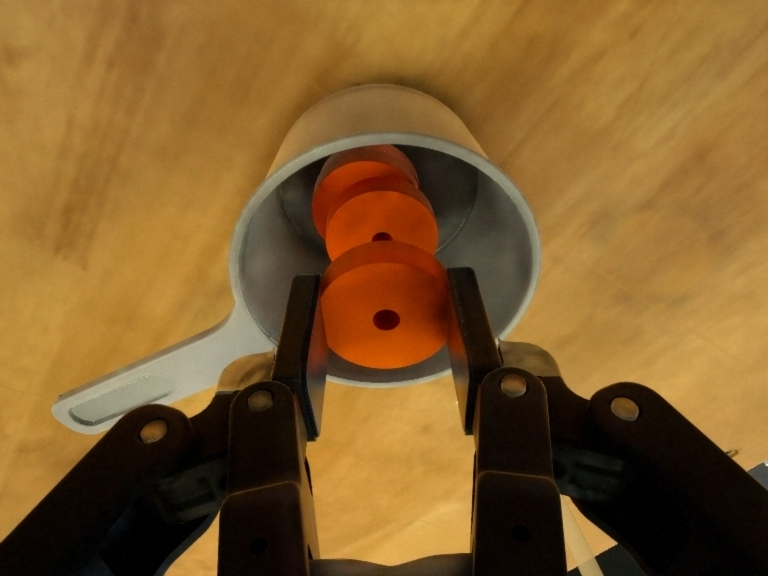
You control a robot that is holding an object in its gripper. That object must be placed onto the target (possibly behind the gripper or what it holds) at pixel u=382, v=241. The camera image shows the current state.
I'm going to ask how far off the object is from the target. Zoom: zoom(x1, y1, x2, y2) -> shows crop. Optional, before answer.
zoom(220, 180, 470, 430)
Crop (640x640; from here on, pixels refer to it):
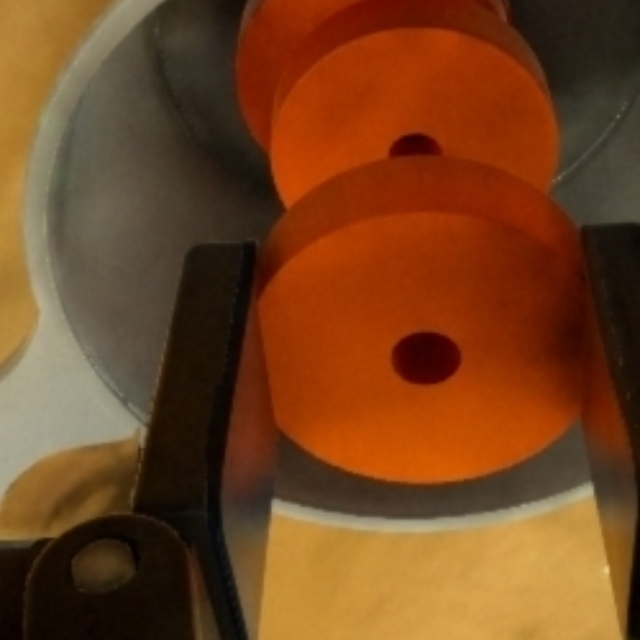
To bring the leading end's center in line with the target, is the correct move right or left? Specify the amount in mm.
0 mm
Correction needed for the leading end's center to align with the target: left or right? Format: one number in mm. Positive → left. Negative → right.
0
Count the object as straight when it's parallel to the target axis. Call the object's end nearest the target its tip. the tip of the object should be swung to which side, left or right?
left
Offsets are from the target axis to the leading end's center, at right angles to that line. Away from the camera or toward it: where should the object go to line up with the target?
Away from it
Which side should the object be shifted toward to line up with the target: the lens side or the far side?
the far side
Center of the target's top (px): (415, 158)
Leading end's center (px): (424, 297)
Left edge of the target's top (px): (269, 170)
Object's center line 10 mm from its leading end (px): (425, 359)
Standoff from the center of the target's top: 31 mm
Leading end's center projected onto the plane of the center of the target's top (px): (412, 145)
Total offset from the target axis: 2 mm
